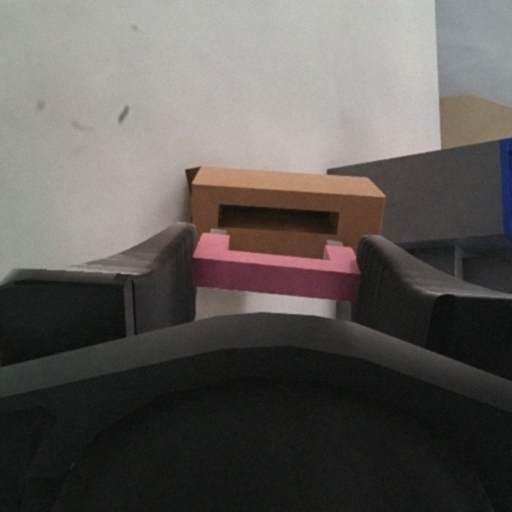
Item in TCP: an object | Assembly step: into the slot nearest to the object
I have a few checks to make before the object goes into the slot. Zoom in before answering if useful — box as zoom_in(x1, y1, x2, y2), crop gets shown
zoom_in(140, 140, 370, 370)
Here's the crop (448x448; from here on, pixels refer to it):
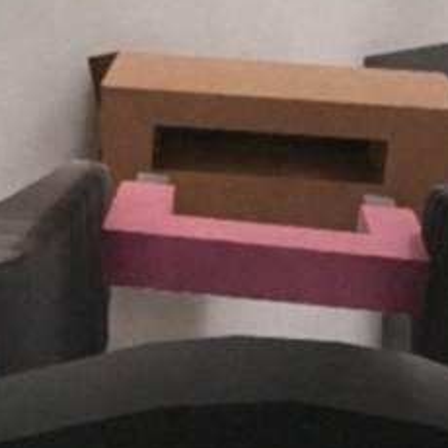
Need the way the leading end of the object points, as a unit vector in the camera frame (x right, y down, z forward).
[0.02, -0.30, 0.95]
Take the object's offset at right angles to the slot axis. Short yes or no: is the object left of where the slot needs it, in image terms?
Yes
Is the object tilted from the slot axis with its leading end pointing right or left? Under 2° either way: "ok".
ok
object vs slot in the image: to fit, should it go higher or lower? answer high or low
low
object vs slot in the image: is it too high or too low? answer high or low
high
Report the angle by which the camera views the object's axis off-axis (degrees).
16
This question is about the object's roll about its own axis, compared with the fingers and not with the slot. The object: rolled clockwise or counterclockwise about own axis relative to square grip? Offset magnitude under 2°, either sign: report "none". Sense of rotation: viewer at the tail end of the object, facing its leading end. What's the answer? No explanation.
clockwise
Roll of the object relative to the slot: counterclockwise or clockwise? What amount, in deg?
2° clockwise
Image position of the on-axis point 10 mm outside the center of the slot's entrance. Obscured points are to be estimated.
[271, 169]
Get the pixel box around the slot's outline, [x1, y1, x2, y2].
[151, 124, 388, 184]
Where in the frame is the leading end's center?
[263, 191]
